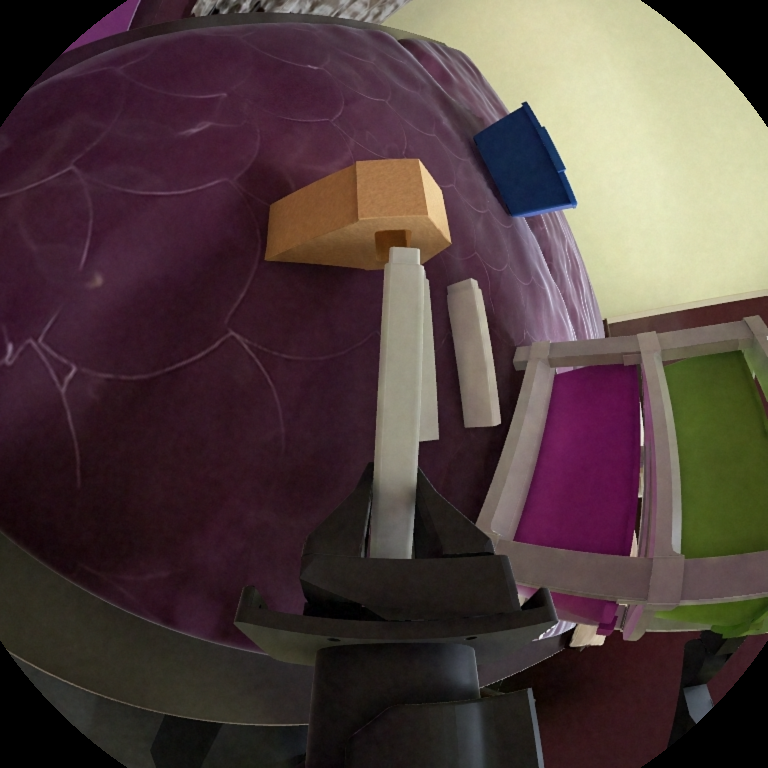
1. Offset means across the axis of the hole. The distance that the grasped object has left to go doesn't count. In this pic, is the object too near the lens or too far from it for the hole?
Too near
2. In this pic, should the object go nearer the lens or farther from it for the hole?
Farther
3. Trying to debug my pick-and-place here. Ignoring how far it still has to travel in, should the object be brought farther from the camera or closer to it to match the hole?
Farther
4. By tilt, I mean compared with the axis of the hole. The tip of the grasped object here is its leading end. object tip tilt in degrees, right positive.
6.6
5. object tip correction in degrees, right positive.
-6.6
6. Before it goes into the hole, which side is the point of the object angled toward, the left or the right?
It's angled toward the right.
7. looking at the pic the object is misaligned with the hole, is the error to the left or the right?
to the right
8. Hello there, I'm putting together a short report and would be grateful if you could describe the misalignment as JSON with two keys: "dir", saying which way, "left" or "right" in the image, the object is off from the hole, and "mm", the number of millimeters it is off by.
{"dir": "right", "mm": 5}
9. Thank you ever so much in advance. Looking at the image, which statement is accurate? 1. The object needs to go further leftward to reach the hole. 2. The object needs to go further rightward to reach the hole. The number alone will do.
1
